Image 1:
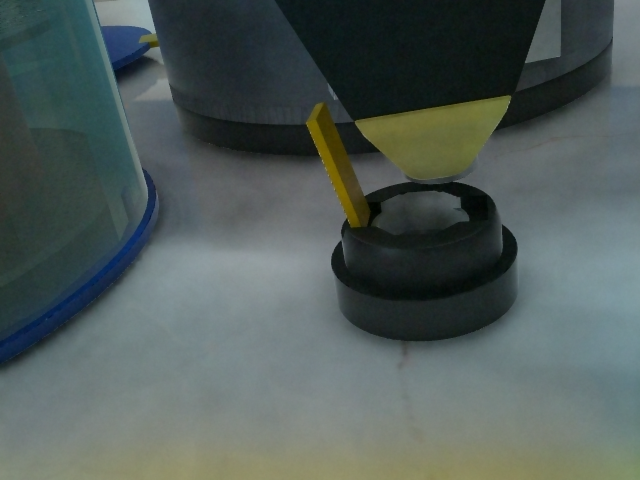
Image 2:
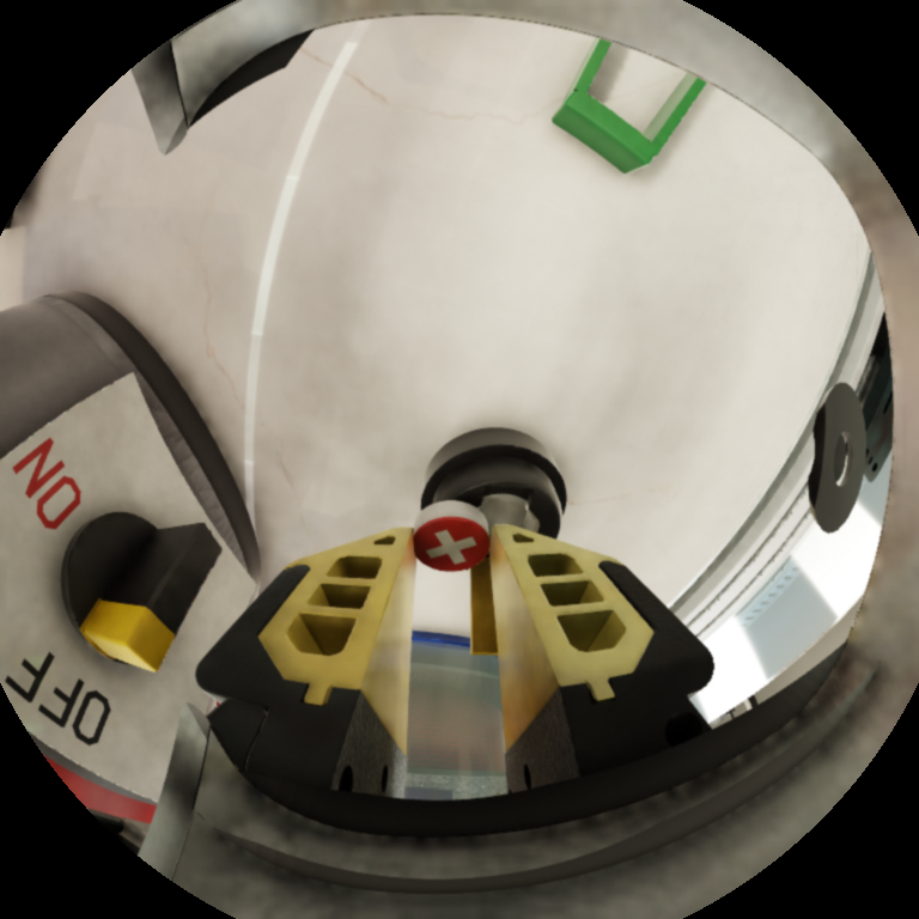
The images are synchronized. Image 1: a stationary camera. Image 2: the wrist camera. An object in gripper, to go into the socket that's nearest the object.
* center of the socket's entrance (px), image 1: (425, 210)
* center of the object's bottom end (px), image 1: (439, 167)
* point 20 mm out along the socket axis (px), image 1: (418, 142)
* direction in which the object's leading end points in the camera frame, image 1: [0.18, 0.86, 0.47]
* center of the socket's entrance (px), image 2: (499, 529)
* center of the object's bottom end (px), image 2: (450, 528)
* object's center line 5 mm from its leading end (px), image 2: (450, 540)
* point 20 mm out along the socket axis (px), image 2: (507, 576)
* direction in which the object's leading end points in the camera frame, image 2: [-0.03, -0.54, 0.84]
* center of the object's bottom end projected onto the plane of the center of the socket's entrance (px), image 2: (450, 516)
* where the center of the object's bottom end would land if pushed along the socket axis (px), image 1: (441, 184)
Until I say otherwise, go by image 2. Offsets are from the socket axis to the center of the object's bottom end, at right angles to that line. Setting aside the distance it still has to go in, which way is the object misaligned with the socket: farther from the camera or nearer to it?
Nearer
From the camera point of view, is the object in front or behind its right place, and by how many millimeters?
In front, 7.1 mm
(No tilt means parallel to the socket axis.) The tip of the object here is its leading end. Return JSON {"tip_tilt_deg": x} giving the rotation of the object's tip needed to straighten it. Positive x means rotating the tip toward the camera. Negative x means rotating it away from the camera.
{"tip_tilt_deg": -2}
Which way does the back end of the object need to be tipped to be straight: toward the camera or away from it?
The back end needs to be tipped toward the camera.
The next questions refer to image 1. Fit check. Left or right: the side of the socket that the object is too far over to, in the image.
Right
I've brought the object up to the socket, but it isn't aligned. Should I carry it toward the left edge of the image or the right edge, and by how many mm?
The left edge, 5.0 mm
